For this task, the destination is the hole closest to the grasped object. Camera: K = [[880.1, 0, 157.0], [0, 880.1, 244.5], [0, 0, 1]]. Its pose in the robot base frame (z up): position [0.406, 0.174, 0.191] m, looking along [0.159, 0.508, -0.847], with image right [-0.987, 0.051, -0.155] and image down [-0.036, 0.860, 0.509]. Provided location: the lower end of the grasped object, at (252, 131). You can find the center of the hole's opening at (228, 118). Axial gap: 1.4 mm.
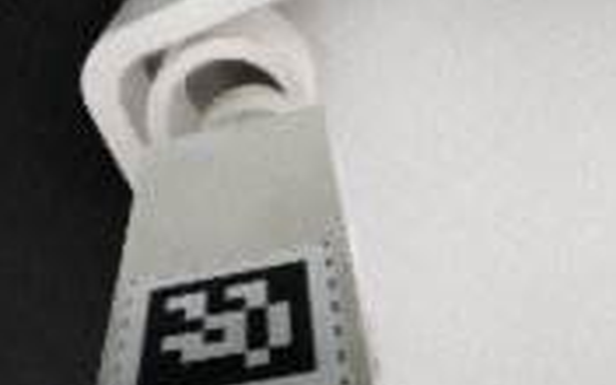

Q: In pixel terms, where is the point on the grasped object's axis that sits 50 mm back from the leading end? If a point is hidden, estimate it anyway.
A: (255, 287)
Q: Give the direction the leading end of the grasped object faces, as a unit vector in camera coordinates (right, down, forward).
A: [0.08, -0.56, 0.82]
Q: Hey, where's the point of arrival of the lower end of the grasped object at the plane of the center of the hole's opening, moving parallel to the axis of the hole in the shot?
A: (252, 128)
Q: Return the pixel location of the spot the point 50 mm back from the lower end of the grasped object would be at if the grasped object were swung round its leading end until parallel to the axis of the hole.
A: (230, 268)
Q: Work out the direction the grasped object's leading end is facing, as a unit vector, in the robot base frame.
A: [0.07, -0.06, -1.00]
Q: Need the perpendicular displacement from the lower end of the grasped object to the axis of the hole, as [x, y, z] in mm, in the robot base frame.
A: [4.8, -2.0, 0.0]
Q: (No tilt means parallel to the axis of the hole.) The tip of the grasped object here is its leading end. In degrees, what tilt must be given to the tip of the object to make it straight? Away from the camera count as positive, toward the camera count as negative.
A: +3°
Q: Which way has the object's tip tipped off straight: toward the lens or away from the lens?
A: Toward the lens, by 3°.
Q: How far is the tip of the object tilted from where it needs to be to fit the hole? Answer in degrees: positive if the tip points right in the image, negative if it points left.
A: -5°
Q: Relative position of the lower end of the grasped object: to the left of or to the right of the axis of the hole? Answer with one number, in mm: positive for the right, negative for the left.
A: 5.1
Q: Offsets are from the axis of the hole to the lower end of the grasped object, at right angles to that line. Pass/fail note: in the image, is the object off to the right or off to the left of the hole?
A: Off to the right
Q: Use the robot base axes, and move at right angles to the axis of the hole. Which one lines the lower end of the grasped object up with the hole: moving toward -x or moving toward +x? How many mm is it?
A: +x, 4.8 mm
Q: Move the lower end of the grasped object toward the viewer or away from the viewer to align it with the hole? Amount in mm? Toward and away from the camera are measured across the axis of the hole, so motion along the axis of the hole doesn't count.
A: Toward, 1.1 mm
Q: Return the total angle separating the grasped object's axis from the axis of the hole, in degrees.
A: 6°
